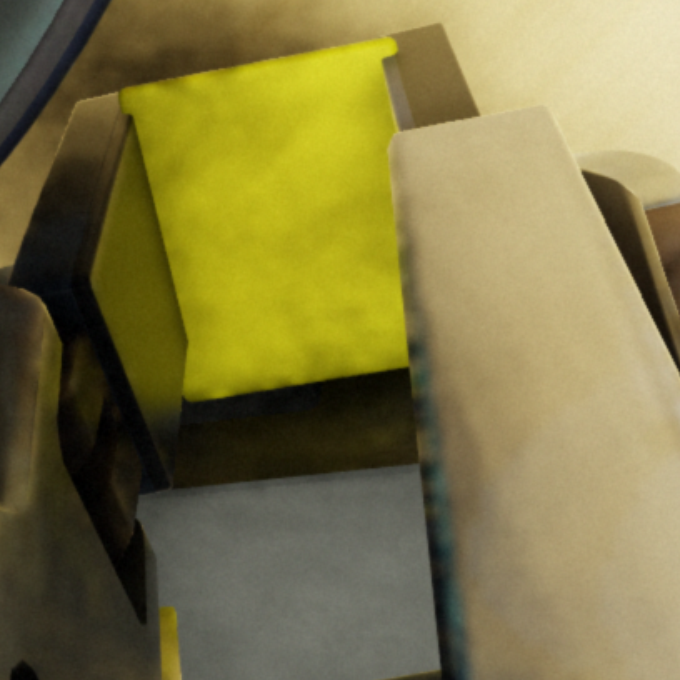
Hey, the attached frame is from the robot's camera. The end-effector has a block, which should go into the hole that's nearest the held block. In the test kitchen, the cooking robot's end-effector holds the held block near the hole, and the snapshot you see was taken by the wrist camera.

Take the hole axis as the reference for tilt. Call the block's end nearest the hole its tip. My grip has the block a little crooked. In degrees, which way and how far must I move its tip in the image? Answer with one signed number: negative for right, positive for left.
-3°
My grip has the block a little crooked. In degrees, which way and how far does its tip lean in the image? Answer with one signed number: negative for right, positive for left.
3°
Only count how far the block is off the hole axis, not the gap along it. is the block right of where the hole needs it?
yes
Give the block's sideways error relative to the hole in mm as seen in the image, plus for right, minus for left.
+13 mm
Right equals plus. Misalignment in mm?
13 mm
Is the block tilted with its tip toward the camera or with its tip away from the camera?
It's tilted 12° with its tip toward the camera.
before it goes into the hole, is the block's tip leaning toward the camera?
yes
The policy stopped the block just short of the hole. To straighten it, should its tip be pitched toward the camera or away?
Its tip should be pitched away from the camera.
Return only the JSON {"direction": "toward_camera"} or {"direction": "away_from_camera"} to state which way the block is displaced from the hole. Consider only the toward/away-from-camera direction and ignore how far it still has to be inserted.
{"direction": "toward_camera"}
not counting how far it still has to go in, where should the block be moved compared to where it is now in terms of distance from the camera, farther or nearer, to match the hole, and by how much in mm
farther, 7 mm
